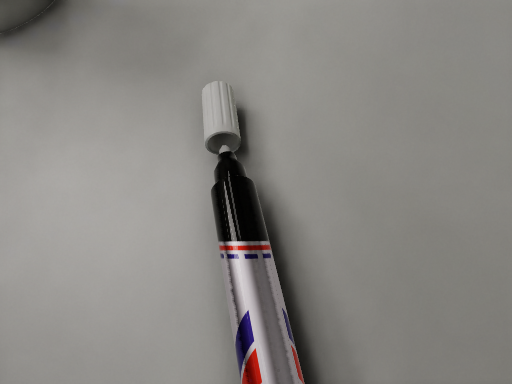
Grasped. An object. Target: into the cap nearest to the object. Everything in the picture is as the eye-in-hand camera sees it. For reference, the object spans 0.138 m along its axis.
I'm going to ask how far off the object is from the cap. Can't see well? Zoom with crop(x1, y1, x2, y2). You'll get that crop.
crop(180, 110, 310, 240)
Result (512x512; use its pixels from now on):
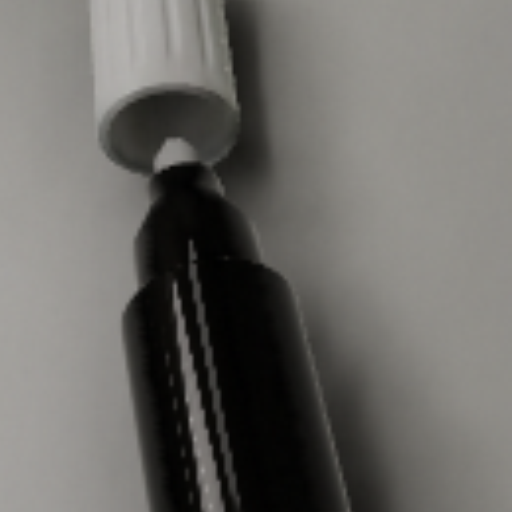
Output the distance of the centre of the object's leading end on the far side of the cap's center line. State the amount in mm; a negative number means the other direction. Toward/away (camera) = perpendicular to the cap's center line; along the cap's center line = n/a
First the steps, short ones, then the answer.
Leading end at (173, 141), cap at (169, 133)
Gap along the axis ≈ 3.4 mm
Pushed straight in, it lands at (170, 114)
Its miss has a component of 19.3 px nearer to the camera
Scale that way ≈ 7.15 px/mm
Offset = 19.3 / 7.15 = 2.7 mm
=> -2.7
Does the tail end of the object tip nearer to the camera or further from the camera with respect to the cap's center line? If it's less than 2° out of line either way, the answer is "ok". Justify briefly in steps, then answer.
Leading end at (173, 141)
30 mm back along its center line: (226, 399)
If it were straight, that would be at (202, 418)
The difference has a component of 14.8 px nearer to the camera
At about 6.52 px/mm, that's 14.8 / 6.52 = 2.3 mm
Its tail end leans asin(2.3 / 30) = 4° that way, so its leading end points further from the camera
=> nearer
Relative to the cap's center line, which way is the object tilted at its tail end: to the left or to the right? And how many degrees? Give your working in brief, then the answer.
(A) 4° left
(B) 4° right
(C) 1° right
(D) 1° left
Leading end at (173, 141)
30 mm back along its center line: (226, 399)
If it were straight, that would be at (202, 418)
The difference has a component of 25.8 px to the right
At about 12.3 px/mm, that's 25.8 / 12.3 = 2.1 mm
Its tail end leans asin(2.1 / 30) = 4° that way, so its leading end points to the left
=> B
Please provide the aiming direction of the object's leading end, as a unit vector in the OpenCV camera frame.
[-0.19, -0.76, 0.62]
